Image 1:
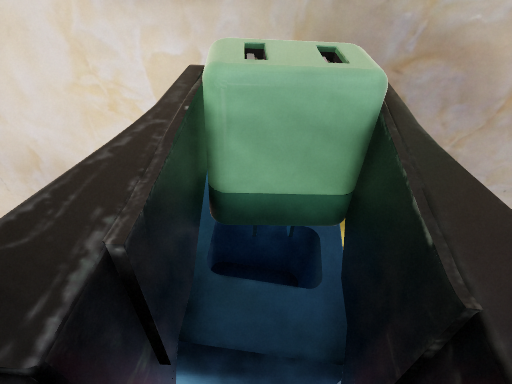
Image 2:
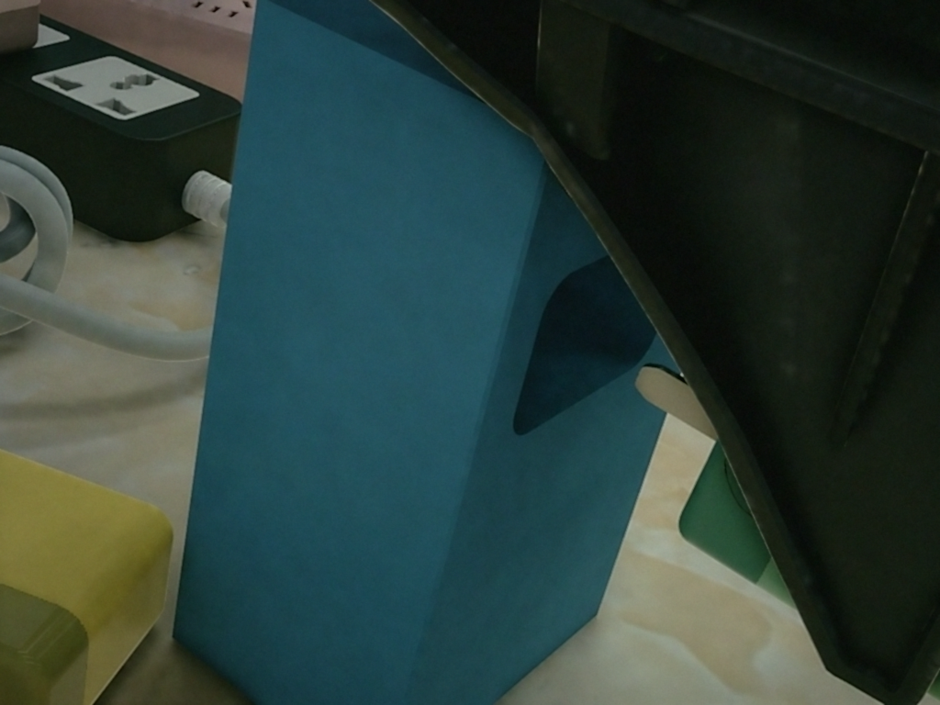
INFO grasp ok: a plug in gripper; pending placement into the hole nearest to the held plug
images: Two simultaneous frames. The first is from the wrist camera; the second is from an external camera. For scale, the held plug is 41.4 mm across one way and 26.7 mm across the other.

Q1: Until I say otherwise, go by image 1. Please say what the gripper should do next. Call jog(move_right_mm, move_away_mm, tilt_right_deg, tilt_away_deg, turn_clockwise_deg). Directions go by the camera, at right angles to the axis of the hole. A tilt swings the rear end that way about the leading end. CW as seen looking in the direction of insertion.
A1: jog(-0.1, -0.1, 7, -5, 6)
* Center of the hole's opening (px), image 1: (266, 248)
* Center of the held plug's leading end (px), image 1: (271, 233)
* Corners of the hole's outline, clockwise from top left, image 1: (217, 211), (319, 228), (323, 291), (203, 272)
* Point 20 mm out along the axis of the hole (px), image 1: (276, 215)
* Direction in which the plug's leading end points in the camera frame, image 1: [-0.05, 0.77, 0.64]
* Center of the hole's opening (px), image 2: (605, 324)
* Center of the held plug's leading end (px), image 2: (658, 354)
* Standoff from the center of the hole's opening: 10 mm
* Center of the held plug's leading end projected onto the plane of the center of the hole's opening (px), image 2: (604, 325)
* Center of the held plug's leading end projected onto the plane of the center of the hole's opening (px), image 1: (266, 248)
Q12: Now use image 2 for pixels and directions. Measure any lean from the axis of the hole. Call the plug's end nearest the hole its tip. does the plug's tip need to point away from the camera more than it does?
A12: yes
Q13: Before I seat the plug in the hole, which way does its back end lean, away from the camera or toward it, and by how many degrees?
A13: Away from the camera, by 8 degrees.
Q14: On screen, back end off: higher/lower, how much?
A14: Lower, 2°
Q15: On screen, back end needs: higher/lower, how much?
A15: Higher, 2°
